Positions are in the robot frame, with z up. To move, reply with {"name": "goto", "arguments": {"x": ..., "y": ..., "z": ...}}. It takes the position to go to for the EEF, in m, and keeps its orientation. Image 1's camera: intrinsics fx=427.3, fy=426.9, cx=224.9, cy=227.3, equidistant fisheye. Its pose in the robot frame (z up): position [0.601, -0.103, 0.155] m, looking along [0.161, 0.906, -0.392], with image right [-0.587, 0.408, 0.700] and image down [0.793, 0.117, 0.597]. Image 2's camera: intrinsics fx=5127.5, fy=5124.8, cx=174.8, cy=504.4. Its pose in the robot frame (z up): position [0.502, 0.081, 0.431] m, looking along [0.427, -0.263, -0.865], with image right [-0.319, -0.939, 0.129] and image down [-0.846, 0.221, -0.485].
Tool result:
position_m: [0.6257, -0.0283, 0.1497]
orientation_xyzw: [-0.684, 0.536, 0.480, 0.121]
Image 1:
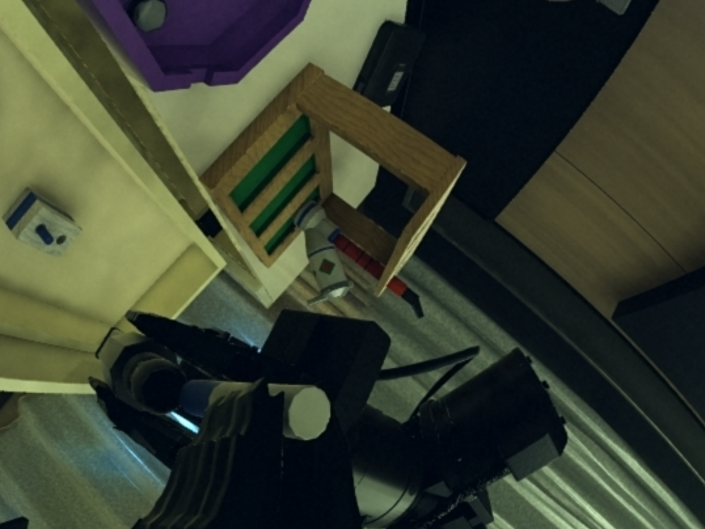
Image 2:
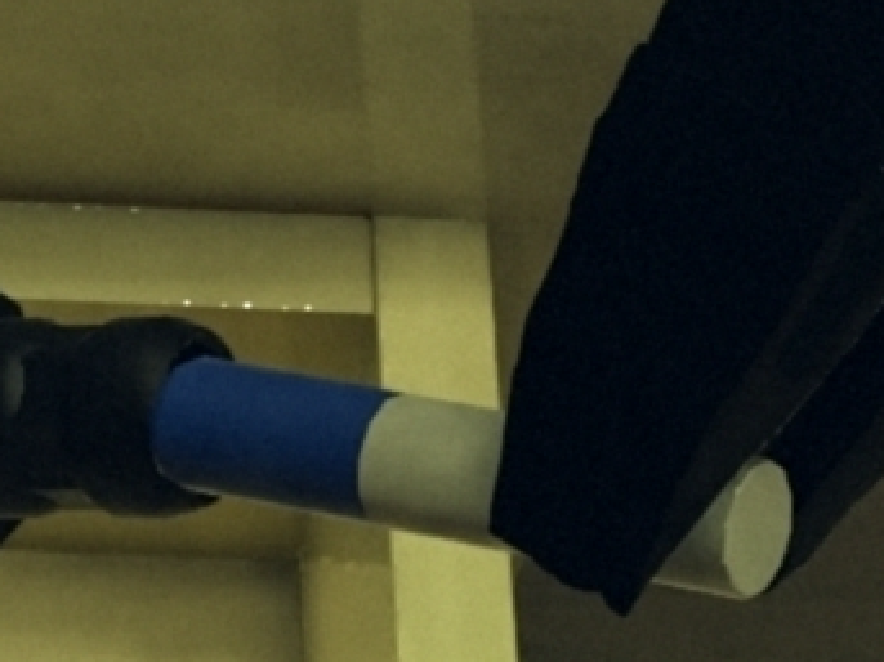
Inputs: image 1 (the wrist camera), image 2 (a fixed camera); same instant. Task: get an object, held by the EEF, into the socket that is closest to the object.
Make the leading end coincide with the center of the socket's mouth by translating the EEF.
{"name": "goto", "arguments": {"x": 0.6286, "y": -0.0317, "z": 0.1436}}
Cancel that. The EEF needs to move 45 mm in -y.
{"name": "goto", "arguments": {"x": 0.6257, "y": -0.0733, "z": 0.1497}}
